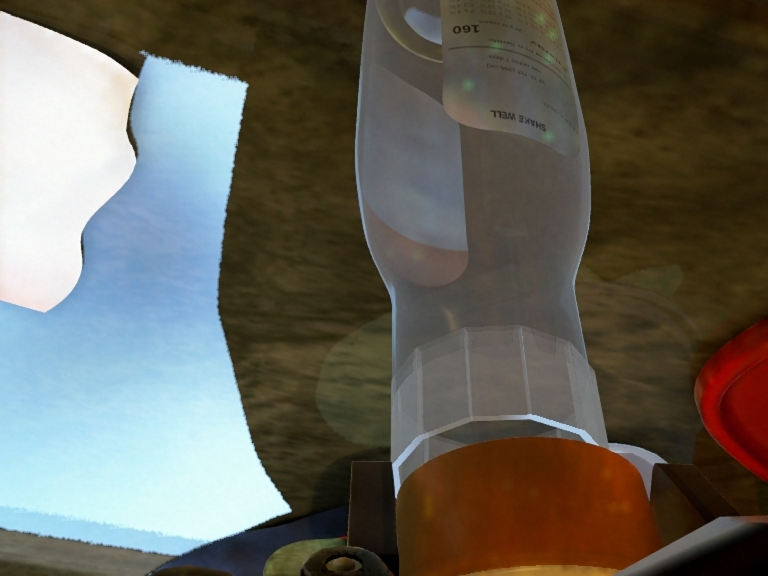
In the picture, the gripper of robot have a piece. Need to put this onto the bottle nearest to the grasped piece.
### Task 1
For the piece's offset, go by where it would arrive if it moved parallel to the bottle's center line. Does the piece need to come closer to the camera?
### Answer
Yes.

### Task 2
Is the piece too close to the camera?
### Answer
No.

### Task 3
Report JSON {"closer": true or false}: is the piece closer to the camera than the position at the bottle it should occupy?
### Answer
{"closer": false}

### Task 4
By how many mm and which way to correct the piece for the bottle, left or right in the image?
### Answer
3 mm left

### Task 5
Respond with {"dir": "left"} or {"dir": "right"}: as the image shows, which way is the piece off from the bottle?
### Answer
{"dir": "right"}

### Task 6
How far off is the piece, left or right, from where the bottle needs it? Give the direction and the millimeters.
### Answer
3 mm right

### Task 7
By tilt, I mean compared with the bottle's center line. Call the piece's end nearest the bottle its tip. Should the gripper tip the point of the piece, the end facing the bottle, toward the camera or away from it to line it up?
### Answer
Away from it
